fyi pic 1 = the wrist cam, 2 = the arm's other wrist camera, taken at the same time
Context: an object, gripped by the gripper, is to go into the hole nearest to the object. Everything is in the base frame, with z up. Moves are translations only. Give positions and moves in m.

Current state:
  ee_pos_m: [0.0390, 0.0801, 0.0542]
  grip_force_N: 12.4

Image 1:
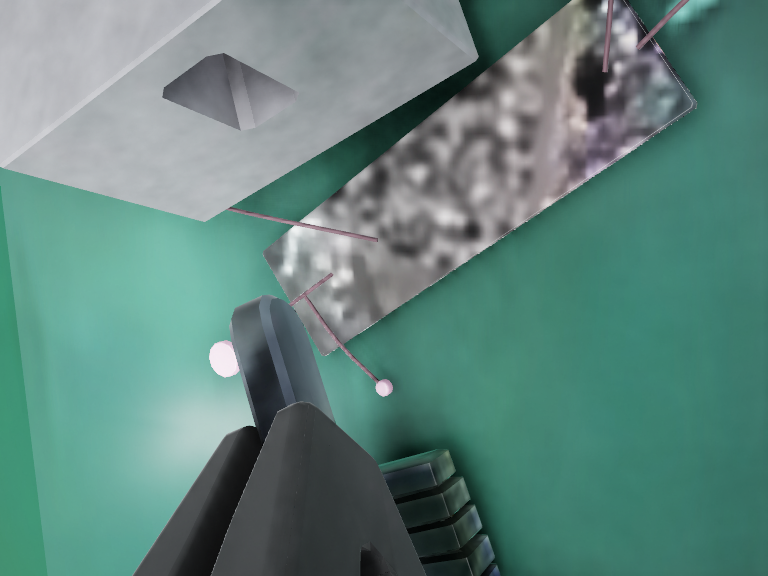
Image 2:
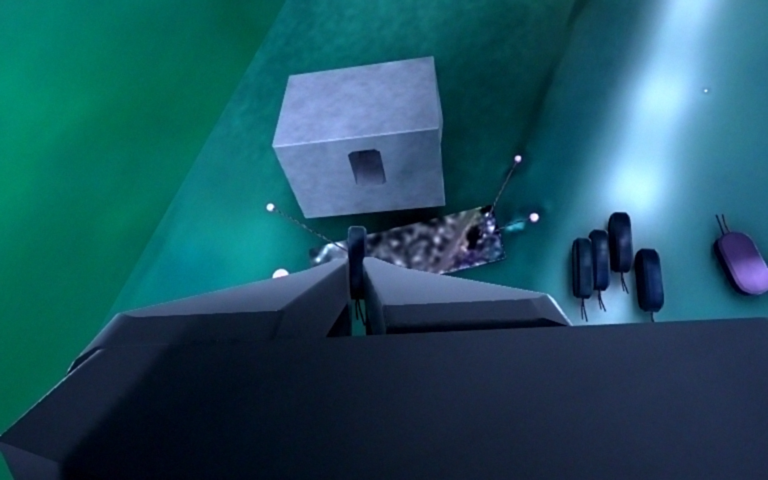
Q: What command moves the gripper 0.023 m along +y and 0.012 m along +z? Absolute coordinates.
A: [0.0390, 0.1031, 0.0662]
